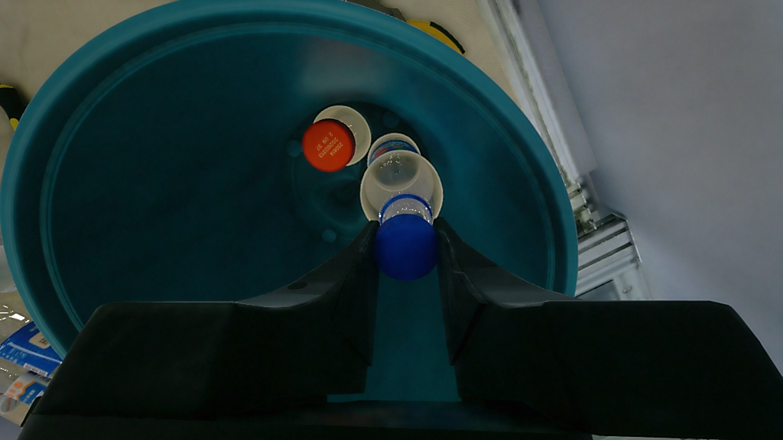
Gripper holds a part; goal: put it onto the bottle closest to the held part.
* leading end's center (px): (406, 242)
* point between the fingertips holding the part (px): (405, 215)
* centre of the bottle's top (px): (408, 228)
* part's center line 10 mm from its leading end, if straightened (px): (407, 252)
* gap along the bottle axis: 14.7 mm
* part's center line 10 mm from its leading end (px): (406, 252)

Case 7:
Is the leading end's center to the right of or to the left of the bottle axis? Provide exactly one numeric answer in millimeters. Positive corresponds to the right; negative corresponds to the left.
-2.3
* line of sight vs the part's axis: 26°
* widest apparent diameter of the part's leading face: 62 px
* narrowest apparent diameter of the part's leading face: 56 px
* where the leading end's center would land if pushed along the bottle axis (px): (404, 230)
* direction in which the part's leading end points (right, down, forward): [0.04, -0.37, 0.93]
